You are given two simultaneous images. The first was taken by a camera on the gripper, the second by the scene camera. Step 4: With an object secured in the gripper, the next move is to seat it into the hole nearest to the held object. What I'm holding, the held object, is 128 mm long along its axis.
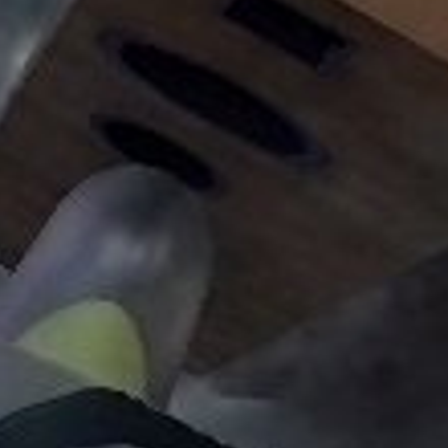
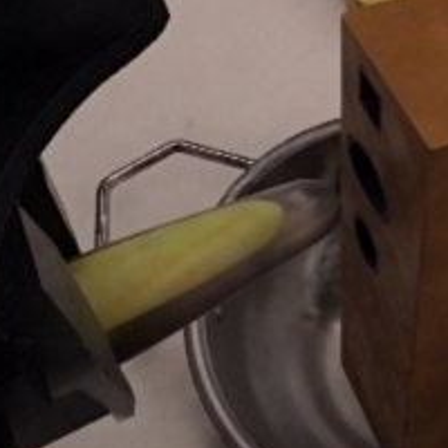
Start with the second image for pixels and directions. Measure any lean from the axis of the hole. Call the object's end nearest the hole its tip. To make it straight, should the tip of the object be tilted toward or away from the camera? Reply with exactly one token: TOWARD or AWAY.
AWAY
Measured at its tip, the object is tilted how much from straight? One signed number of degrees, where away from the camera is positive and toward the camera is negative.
-4°
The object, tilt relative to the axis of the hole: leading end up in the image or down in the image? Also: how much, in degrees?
5° up
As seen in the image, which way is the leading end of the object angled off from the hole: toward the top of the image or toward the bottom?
top
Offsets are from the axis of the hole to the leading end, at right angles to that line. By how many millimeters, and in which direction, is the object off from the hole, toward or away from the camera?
1.6 mm away from the camera
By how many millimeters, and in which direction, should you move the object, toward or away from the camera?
1.6 mm toward the camera
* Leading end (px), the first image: (171, 172)
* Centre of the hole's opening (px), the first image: (214, 98)
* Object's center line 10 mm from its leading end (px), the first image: (97, 311)
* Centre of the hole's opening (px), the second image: (367, 177)
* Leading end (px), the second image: (339, 195)
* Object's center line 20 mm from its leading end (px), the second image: (221, 248)
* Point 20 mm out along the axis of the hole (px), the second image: (246, 217)
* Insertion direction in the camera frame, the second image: [0.92, -0.27, 0.28]
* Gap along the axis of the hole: 4.9 mm
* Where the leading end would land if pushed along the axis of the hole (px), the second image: (367, 186)
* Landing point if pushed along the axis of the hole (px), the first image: (208, 107)
